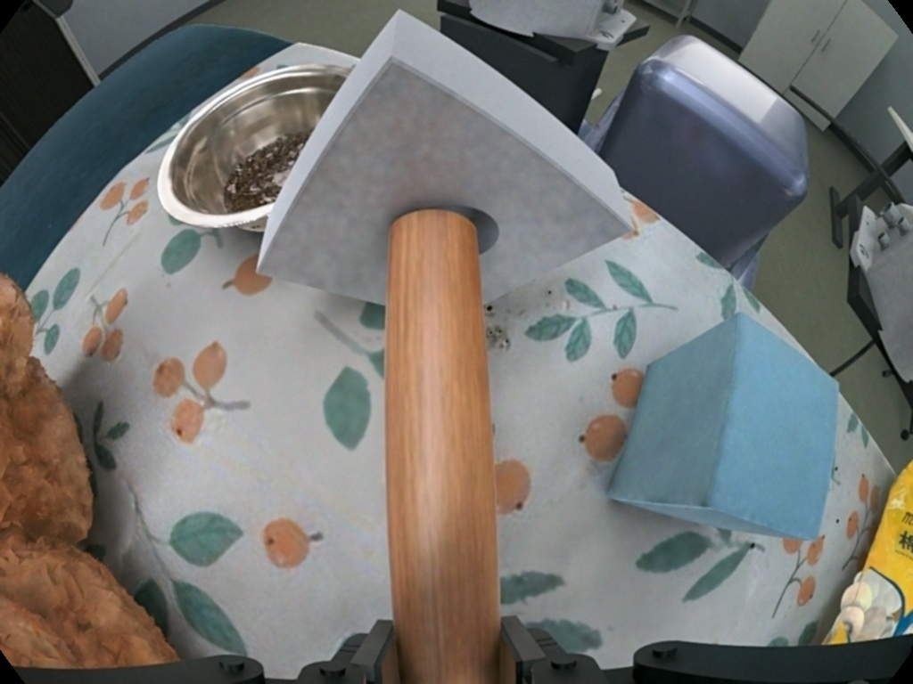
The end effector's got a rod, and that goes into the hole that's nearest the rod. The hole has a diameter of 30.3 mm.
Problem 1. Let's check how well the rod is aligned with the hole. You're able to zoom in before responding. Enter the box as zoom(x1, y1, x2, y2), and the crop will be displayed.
zoom(210, 130, 630, 550)
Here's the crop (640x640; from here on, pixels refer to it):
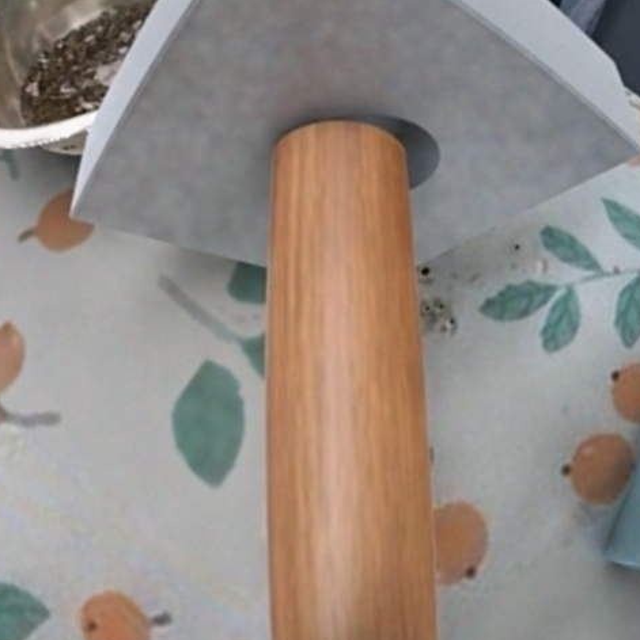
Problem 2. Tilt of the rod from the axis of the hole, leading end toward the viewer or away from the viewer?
Toward
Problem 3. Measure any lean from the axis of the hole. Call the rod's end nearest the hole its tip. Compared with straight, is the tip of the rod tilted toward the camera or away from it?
The tip is tilted 4° toward the camera.
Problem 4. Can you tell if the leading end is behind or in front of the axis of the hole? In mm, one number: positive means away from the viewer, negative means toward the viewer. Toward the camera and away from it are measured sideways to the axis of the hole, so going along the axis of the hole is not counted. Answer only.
-3.3
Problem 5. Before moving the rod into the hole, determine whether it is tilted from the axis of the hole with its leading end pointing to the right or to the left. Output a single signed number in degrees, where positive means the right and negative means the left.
1
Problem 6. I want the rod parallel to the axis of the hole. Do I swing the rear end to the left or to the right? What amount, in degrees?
1 degree right
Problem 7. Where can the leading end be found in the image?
(339,157)
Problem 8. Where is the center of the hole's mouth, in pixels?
(363,161)
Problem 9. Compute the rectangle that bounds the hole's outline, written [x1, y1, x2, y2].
[286, 113, 440, 201]
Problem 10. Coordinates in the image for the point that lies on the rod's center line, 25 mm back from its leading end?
(341,279)
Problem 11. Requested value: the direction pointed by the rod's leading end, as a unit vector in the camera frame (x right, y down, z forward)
[-0.04, -0.97, 0.26]
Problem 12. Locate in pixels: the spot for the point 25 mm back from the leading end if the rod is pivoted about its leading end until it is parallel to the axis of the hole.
(342,275)
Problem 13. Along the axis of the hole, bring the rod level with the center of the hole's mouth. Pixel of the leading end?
(339,152)
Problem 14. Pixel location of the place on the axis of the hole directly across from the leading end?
(363,165)
